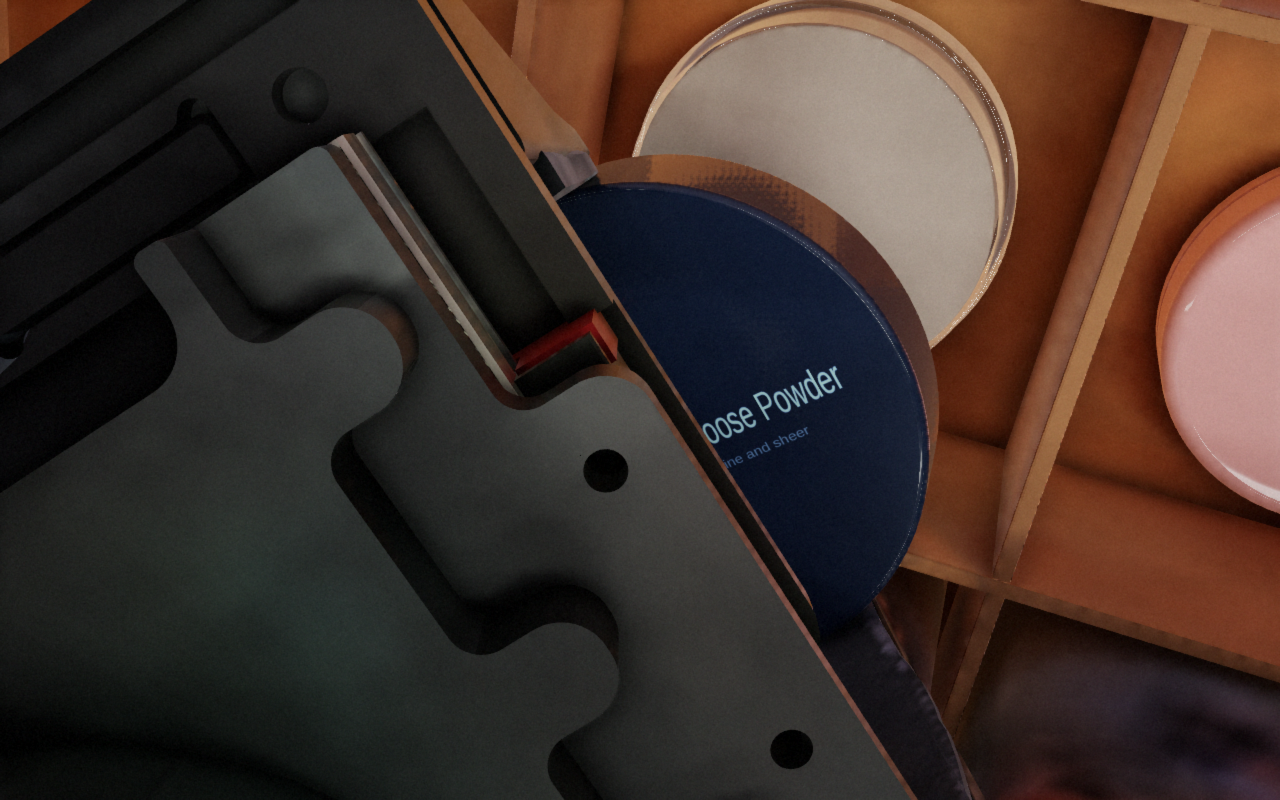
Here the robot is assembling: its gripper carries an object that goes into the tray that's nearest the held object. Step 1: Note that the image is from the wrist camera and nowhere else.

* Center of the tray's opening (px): x=784, y=251
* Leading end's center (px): x=684, y=400
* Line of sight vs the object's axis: 28 degrees
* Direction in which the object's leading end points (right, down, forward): [0.28, -0.40, 0.87]
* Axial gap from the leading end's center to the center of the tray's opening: 22.7 mm
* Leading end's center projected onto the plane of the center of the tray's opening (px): x=725, y=336
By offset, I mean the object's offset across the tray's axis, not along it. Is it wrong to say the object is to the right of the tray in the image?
Yes
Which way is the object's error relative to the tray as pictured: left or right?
Left
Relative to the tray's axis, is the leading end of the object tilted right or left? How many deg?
0 degrees
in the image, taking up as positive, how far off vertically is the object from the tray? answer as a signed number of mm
-13.6 mm
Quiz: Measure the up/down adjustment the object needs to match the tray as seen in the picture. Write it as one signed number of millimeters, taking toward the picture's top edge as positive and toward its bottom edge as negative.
+13.6 mm
